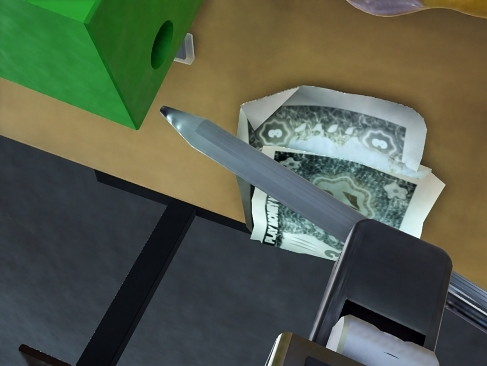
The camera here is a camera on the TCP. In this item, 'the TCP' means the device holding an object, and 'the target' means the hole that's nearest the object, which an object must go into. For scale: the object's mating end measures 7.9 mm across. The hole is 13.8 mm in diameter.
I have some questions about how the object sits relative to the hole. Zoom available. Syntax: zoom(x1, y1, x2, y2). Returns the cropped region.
zoom(30, 0, 320, 290)
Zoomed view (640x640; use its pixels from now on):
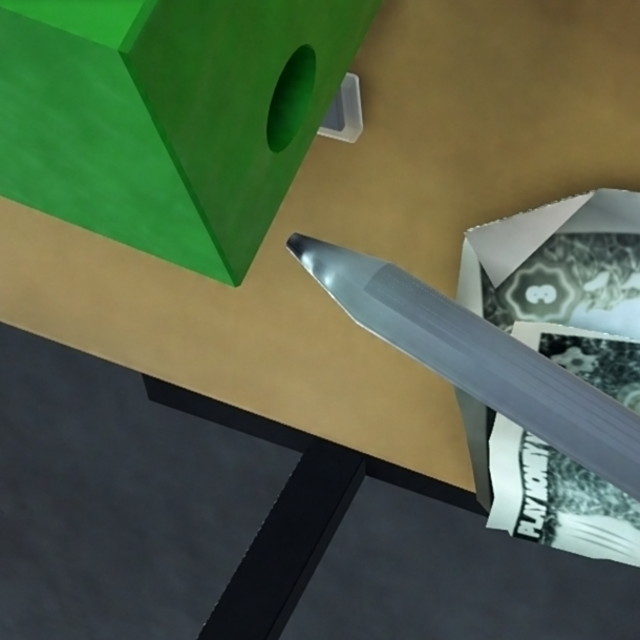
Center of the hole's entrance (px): (291, 99)
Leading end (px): (291, 240)
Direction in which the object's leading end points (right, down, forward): [-0.82, -0.52, 0.25]
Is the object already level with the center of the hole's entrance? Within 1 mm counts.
No
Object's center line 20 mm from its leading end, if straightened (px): (455, 303)
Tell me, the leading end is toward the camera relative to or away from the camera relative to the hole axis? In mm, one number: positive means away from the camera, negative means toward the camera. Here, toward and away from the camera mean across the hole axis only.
-13.0
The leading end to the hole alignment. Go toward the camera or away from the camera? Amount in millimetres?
Away, 13.0 mm
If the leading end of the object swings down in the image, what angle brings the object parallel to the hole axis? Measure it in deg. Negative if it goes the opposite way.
+9
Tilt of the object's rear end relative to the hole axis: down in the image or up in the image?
Down
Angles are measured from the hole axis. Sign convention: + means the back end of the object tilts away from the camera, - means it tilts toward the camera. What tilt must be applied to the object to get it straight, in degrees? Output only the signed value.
+9
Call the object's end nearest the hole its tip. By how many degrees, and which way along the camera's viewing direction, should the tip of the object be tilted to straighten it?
9° toward the camera
